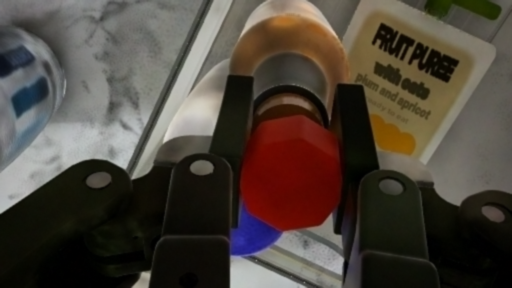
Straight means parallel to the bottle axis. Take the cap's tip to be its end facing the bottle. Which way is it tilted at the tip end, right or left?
right
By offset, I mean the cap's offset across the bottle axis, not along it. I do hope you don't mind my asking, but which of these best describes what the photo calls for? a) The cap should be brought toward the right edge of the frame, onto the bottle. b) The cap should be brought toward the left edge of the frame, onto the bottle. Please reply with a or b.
b
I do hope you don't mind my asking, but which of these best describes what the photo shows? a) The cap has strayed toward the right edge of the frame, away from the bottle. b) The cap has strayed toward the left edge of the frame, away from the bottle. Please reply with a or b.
a
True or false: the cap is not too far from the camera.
False
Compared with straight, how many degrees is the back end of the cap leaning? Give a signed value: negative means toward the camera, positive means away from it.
+3°
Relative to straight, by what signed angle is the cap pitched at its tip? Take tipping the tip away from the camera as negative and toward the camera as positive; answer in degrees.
+3°
